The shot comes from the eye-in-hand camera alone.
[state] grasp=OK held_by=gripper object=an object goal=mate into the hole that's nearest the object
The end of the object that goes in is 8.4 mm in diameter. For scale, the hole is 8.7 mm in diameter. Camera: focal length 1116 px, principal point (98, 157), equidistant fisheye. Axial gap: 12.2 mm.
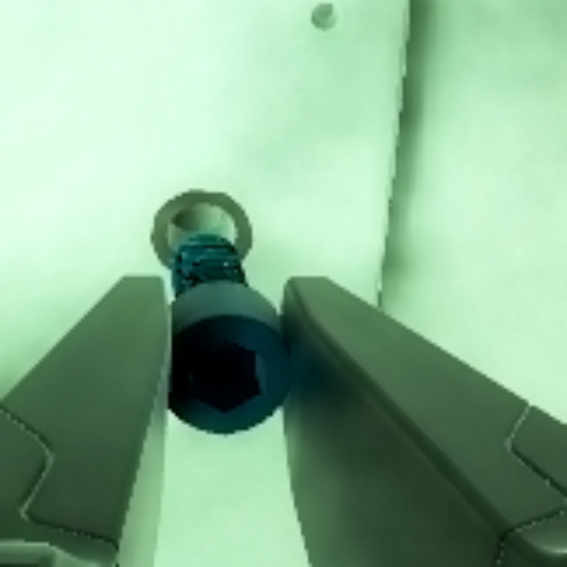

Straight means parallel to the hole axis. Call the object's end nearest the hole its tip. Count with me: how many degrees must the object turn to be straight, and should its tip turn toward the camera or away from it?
5 degrees, toward the camera.

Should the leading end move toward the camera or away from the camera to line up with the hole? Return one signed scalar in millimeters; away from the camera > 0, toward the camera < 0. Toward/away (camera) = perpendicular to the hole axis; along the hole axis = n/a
2.2

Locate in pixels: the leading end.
(205, 265)

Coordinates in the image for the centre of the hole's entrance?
(201, 235)

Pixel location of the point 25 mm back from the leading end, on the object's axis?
(221, 364)

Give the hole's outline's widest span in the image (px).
70 px

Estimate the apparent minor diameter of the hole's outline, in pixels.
62 px

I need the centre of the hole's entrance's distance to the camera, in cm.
14.2 cm

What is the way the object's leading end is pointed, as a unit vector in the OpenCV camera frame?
[0.03, -0.29, 0.96]

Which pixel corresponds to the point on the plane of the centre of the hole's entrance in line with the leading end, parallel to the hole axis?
(199, 220)

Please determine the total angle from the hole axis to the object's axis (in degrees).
5 degrees
